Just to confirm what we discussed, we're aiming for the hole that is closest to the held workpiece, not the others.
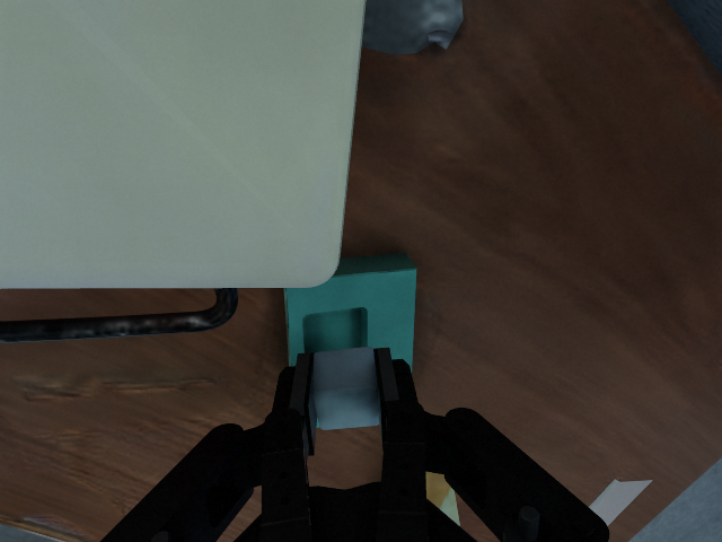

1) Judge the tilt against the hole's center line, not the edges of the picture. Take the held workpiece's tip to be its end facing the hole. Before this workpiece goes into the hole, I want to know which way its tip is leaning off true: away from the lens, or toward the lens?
Toward the lens
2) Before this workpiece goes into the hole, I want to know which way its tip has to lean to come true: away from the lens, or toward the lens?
Away from the lens
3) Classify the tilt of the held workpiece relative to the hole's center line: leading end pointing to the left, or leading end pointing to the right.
right
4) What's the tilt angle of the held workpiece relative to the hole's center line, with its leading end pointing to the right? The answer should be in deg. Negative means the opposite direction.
12
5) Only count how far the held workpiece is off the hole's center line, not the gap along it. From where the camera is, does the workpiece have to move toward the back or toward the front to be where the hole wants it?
back
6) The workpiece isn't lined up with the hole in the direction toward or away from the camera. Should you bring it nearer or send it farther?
Farther
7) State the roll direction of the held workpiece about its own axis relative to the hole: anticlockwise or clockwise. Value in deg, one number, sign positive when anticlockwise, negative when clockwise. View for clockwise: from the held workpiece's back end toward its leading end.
5
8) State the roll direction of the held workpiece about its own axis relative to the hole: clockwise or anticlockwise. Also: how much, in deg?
5 degrees anticlockwise
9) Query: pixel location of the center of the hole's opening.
[335, 339]
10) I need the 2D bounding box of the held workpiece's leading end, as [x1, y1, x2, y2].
[311, 344, 376, 389]
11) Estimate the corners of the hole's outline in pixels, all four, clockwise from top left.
[302, 313], [367, 306], [367, 363], [305, 371]
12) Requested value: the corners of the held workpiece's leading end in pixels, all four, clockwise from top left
[311, 349], [373, 344], [376, 384], [319, 389]
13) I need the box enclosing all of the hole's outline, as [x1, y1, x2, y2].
[302, 306, 367, 371]
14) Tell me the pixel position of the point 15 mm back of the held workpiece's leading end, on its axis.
[345, 397]
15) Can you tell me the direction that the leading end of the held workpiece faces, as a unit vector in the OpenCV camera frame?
[-0.05, -0.64, 0.76]
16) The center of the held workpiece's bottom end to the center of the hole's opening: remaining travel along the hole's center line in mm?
26.9 mm
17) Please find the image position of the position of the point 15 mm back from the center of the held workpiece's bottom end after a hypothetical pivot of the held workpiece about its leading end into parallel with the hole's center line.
[351, 389]
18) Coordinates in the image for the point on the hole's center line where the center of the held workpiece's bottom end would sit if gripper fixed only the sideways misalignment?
[346, 373]
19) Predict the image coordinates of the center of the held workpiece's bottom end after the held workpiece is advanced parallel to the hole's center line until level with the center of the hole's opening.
[334, 334]
